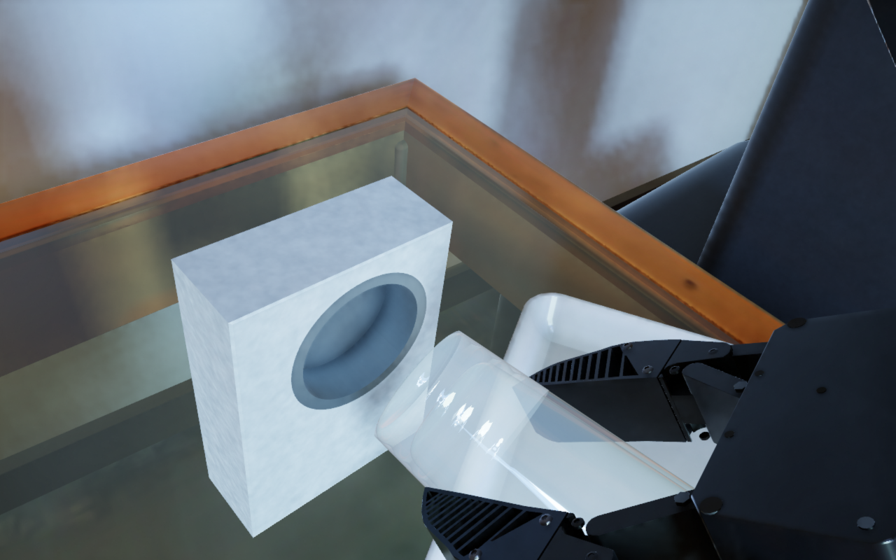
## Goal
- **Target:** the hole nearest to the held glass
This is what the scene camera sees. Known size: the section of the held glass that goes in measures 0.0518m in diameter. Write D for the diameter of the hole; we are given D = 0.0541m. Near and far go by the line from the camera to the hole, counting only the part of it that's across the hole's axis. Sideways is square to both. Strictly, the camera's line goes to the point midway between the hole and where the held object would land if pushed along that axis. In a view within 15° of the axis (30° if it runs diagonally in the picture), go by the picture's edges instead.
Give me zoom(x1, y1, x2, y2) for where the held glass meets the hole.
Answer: zoom(260, 90, 730, 560)
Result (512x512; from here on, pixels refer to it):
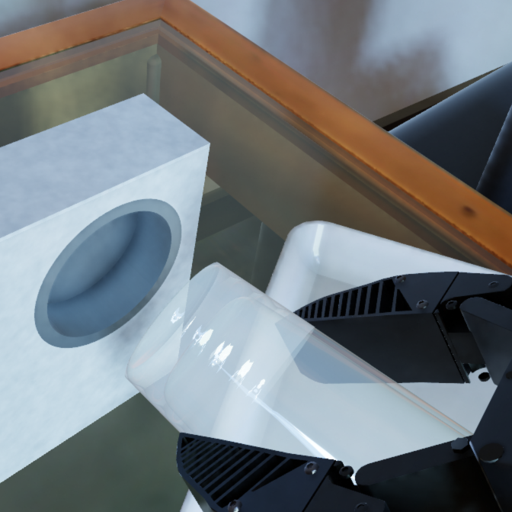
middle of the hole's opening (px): (112, 275)
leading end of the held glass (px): (171, 318)
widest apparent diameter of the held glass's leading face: 147 px
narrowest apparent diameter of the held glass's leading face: 27 px
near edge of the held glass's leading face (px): (162, 306)
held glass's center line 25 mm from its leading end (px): (229, 366)
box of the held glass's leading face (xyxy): [122, 260, 217, 376]
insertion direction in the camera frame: [-0.67, -0.54, 0.51]
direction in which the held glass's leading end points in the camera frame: [-0.77, -0.59, 0.23]
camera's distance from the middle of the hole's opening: 27.8 cm
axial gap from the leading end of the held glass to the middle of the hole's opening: 27 mm
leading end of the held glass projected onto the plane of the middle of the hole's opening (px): (121, 271)
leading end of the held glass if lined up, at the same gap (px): (161, 323)
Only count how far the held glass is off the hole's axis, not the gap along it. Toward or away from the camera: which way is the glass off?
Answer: Away from the camera
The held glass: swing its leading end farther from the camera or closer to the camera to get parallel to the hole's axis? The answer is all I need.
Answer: farther
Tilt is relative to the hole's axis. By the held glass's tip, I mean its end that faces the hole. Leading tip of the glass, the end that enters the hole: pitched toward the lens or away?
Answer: Toward the lens
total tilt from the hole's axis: 17°
